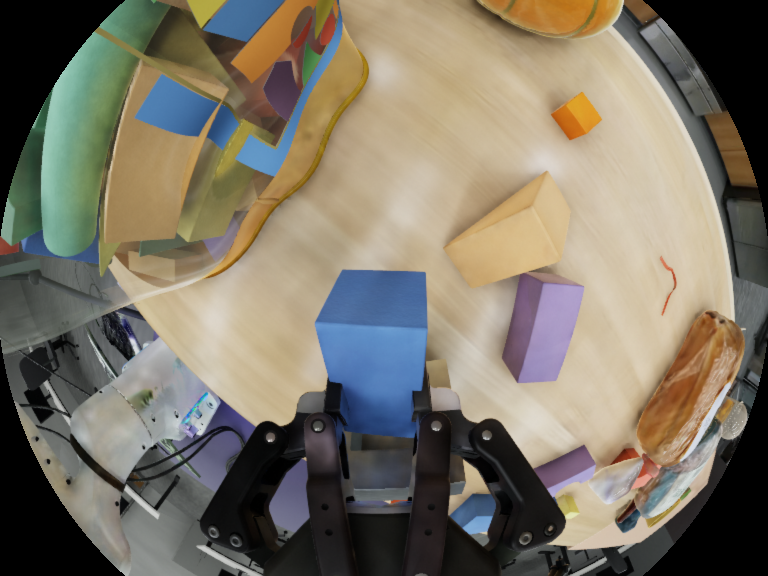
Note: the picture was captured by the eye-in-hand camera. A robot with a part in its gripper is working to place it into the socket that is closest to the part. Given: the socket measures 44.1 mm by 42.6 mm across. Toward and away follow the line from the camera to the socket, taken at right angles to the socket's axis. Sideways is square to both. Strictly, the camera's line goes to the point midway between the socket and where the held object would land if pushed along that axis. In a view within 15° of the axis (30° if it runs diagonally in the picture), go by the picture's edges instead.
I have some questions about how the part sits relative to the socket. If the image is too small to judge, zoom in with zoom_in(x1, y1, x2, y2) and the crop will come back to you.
zoom_in(250, 240, 490, 480)
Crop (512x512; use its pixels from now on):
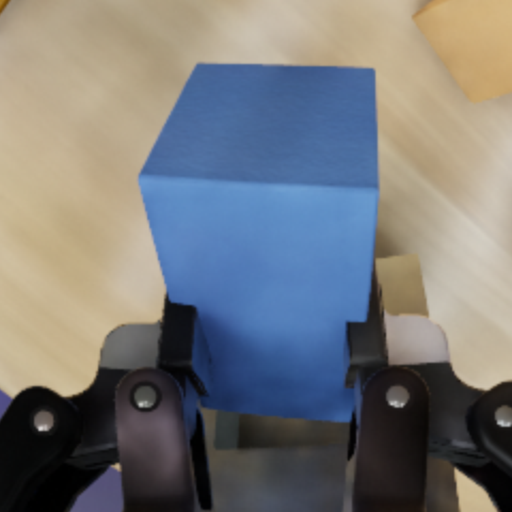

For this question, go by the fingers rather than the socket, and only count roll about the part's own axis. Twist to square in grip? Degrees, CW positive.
-7°

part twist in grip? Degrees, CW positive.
+7°

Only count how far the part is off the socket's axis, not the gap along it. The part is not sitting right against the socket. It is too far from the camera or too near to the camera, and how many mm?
Too near to the camera, by 2 mm.

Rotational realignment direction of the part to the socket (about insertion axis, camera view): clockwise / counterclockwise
counterclockwise

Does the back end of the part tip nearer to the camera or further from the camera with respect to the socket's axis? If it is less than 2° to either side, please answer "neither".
neither

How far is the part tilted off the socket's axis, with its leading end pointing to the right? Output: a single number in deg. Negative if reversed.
-10

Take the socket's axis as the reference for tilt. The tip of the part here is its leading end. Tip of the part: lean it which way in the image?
Right

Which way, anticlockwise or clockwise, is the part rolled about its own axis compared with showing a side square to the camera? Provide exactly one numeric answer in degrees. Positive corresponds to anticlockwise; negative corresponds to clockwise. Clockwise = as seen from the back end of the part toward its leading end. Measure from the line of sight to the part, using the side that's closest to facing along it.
-10

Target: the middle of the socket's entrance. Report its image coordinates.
(289, 377)

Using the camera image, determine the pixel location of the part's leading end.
(284, 354)

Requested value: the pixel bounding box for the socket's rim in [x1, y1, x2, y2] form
[213, 307, 369, 450]

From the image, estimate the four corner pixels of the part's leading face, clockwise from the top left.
(228, 293), (358, 302), (352, 423), (200, 409)

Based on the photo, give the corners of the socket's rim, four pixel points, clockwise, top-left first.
(224, 321), (358, 307), (369, 440), (213, 450)

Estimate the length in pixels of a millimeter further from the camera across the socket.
3.0

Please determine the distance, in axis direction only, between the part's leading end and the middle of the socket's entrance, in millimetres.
17

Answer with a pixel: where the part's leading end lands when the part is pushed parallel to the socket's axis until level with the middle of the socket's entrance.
(296, 382)

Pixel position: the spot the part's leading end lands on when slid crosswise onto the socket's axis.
(277, 349)

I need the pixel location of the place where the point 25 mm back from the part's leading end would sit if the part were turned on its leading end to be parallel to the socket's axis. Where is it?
(263, 303)
